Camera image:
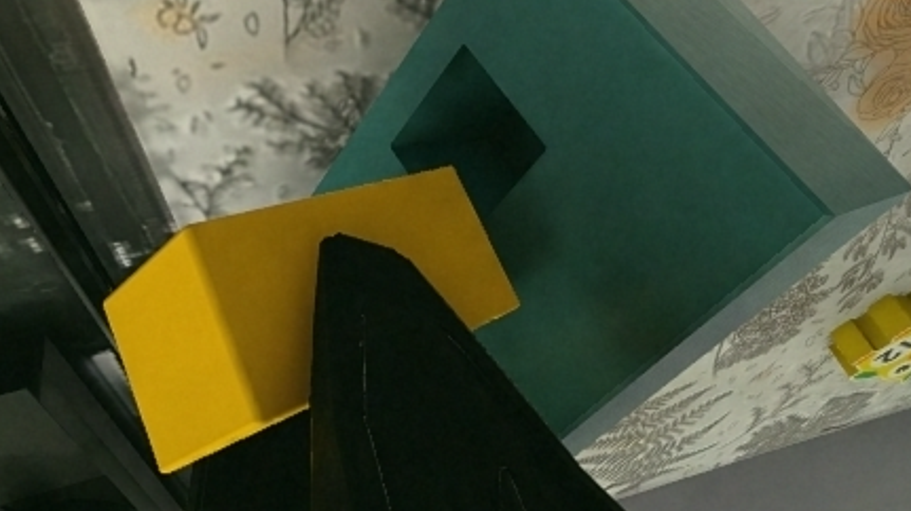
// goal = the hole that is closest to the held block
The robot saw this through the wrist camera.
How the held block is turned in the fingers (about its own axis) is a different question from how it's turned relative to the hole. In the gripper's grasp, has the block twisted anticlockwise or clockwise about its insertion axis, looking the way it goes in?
Clockwise

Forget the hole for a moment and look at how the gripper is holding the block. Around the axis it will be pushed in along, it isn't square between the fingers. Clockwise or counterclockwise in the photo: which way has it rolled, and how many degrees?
clockwise, 3 degrees

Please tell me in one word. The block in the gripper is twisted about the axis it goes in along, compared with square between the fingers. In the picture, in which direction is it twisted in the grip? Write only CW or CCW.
CW

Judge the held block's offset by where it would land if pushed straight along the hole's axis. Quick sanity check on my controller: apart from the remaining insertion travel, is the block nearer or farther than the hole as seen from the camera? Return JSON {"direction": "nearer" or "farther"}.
{"direction": "nearer"}

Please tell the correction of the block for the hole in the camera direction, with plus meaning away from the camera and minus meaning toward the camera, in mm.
+0.8 mm

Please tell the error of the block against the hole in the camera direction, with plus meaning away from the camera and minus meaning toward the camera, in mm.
-0.8 mm

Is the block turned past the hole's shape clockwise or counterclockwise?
clockwise

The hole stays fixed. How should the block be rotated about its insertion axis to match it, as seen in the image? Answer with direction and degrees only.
counterclockwise 15 degrees

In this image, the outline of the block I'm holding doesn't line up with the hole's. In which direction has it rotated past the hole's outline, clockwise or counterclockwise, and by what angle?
Clockwise, 15°.

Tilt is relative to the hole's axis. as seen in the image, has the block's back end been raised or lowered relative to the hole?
it's been lowered.

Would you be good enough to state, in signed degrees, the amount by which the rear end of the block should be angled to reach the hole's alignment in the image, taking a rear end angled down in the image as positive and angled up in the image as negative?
-4°

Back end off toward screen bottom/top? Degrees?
Toward screen bottom, 4°

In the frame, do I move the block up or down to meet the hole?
up
